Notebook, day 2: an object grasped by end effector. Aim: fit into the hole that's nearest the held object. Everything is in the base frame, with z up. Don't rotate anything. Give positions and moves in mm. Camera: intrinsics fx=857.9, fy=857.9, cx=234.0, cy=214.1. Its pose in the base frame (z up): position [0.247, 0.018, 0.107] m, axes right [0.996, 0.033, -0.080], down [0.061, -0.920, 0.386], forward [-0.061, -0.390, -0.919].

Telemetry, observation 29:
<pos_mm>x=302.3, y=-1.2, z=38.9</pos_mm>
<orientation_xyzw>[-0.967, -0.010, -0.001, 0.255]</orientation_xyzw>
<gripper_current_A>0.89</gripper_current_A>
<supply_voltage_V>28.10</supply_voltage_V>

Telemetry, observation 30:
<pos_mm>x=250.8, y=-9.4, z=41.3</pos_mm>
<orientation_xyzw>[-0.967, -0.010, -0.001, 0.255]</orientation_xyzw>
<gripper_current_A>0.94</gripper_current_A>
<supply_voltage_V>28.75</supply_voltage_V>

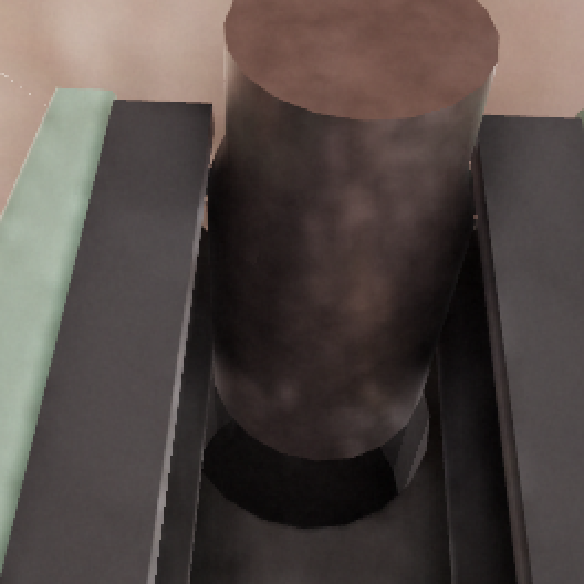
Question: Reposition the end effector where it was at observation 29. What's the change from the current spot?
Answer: x=51.5, y=8.2, z=-2.4
